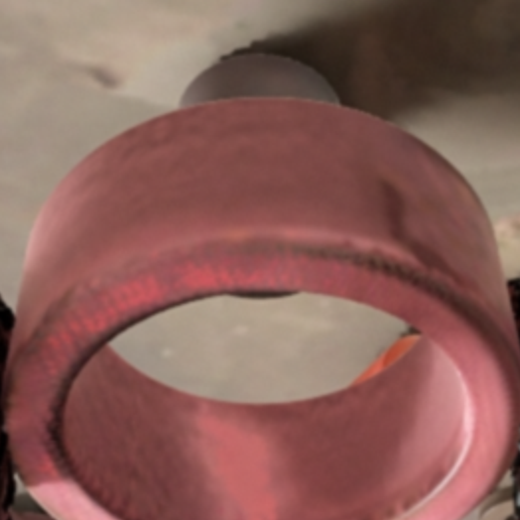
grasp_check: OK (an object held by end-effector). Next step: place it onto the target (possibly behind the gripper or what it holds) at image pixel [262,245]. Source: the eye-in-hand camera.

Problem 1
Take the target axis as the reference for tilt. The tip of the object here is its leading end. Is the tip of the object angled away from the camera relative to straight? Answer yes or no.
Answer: yes

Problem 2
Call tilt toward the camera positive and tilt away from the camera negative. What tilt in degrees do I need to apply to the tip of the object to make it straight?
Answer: +6°

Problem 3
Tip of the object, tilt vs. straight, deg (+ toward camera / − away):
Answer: -6°
